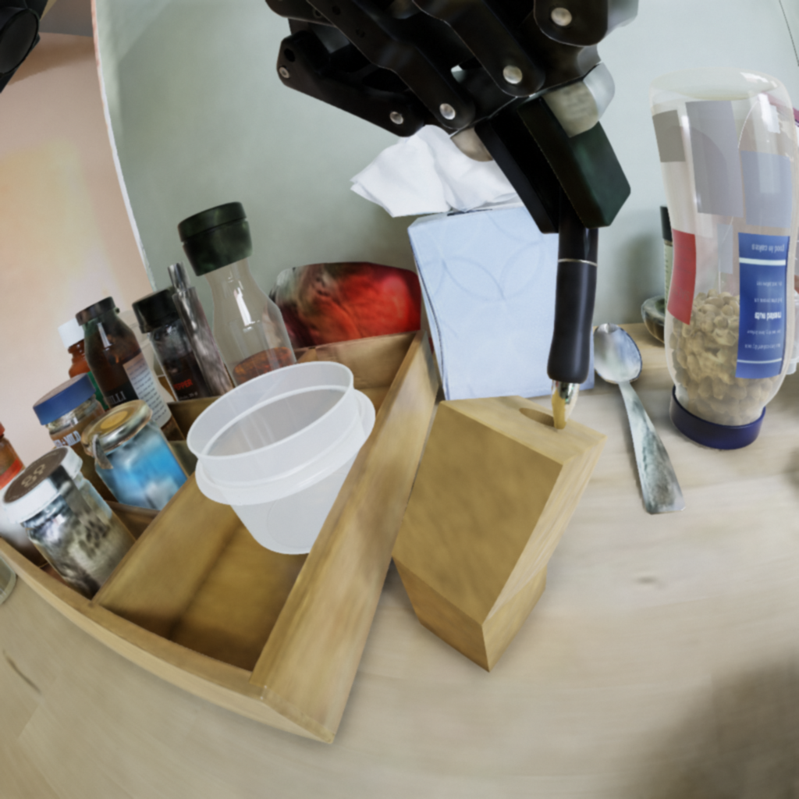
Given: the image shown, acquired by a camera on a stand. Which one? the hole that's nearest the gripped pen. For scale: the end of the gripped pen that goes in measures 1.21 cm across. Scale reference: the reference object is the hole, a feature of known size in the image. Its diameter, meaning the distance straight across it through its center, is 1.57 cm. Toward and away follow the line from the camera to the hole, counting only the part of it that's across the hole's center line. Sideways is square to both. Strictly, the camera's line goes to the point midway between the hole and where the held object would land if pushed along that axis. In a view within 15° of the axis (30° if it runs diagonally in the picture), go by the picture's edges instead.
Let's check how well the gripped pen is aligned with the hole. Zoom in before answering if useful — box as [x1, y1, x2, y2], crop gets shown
[450, 270, 670, 490]
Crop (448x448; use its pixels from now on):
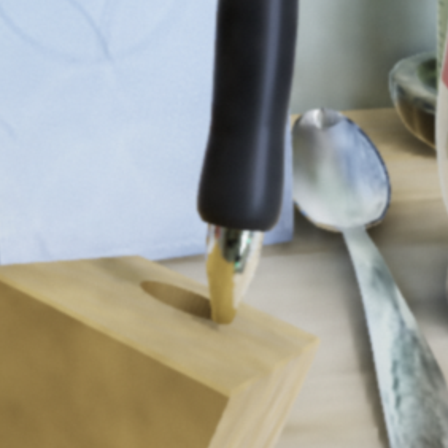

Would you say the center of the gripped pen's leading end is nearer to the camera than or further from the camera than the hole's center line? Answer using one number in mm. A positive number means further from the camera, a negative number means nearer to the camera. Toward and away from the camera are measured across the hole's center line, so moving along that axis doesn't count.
-10.4

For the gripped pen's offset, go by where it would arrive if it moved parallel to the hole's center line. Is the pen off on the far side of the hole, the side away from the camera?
No

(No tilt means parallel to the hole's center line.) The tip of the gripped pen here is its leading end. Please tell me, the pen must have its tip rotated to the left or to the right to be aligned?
To the left.

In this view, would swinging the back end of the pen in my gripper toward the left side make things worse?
Yes

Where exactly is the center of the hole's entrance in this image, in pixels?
(186, 300)

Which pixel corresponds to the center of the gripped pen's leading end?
(221, 322)

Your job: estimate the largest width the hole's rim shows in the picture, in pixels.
100 px

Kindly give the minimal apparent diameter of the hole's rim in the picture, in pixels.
22 px

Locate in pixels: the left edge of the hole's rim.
(140, 282)

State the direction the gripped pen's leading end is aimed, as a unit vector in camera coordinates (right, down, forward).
[-0.06, 0.97, 0.22]

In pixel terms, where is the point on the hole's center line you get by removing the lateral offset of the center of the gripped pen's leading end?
(189, 293)

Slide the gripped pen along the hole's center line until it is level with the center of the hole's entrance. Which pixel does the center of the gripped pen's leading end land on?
(218, 329)
